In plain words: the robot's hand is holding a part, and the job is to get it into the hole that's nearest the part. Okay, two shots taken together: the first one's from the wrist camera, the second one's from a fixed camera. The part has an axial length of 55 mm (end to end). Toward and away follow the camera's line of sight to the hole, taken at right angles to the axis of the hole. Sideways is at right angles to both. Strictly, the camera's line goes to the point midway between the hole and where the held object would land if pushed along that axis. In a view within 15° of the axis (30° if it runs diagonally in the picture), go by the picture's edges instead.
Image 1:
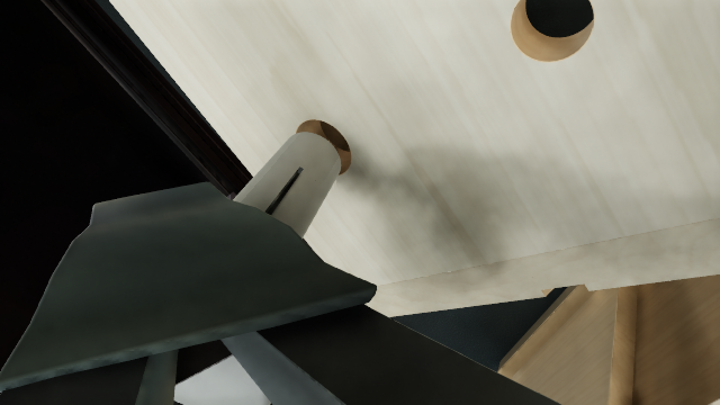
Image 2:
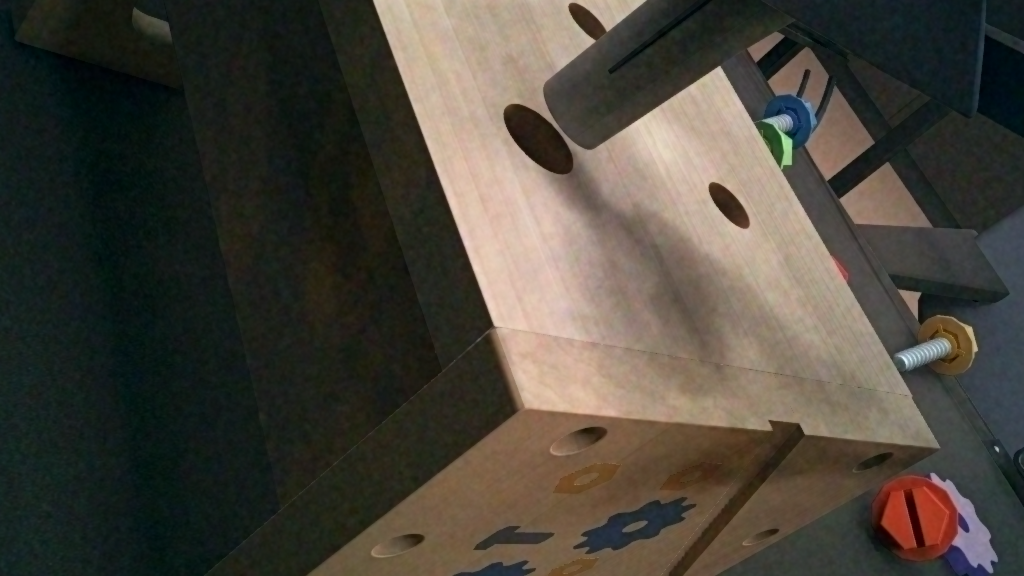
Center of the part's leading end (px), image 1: [313, 157]
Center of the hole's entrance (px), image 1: [322, 148]
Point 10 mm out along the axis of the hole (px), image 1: [301, 170]
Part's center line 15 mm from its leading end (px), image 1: [285, 196]
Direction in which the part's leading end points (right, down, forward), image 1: [0.32, -0.61, 0.72]
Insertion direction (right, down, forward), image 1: [0.45, -0.58, 0.68]
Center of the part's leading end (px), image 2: [569, 115]
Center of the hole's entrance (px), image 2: [539, 138]
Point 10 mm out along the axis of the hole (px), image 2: [576, 101]
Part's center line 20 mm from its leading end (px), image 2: [661, 48]
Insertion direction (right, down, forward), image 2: [-0.63, 0.57, 0.53]
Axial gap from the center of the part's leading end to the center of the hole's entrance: 6.3 mm
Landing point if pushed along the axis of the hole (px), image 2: [545, 139]
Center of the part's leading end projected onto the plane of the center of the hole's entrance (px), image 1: [326, 144]
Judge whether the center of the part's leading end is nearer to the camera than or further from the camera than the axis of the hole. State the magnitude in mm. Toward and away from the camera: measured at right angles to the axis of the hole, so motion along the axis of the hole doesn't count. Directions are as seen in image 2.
1.8 mm further
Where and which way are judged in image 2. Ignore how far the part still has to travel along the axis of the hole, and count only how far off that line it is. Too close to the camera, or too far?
Too far.
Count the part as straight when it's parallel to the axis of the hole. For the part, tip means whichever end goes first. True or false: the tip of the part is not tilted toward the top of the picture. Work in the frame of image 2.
False
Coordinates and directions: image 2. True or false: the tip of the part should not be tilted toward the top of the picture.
True
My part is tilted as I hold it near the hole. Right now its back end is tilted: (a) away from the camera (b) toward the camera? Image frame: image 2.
a
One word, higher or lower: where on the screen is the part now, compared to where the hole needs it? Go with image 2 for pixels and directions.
lower
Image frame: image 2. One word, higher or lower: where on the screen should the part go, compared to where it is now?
higher
